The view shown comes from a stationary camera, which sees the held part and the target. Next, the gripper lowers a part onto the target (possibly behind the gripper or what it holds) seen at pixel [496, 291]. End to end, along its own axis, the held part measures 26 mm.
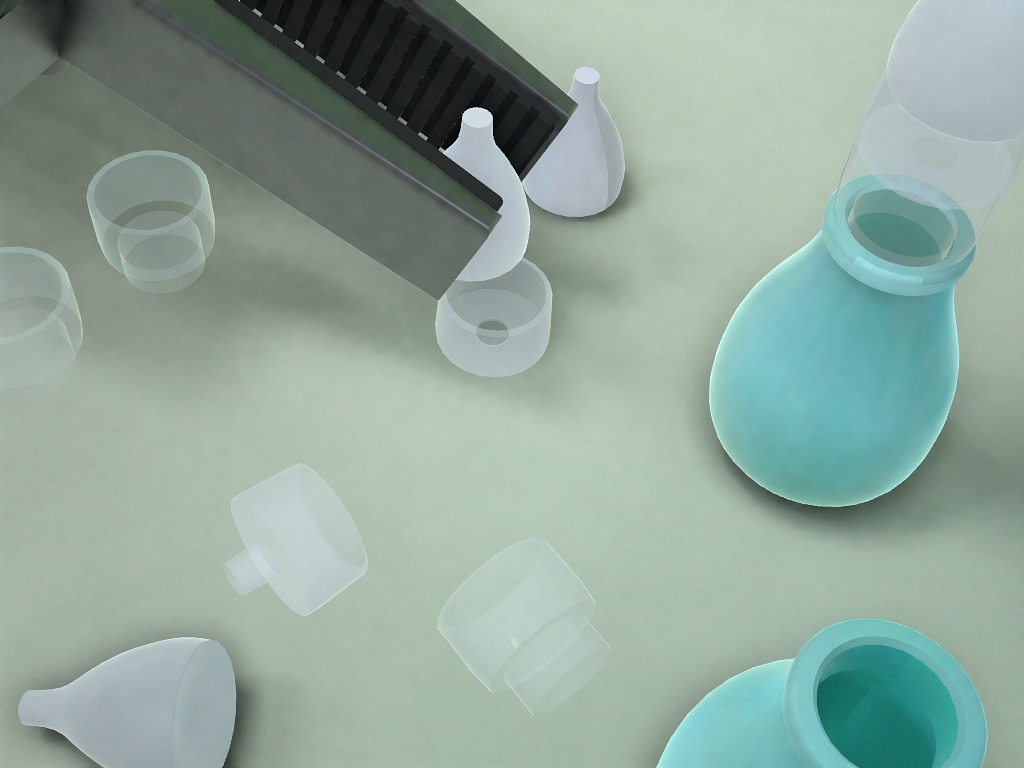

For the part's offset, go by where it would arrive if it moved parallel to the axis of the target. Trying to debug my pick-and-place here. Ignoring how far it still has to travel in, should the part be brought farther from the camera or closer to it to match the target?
Closer
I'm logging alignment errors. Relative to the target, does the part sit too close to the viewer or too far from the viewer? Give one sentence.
It sits too far from the viewer.
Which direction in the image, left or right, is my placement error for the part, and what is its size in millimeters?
Left, 5.2 mm
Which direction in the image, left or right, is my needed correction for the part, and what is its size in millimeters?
Right, 5.2 mm
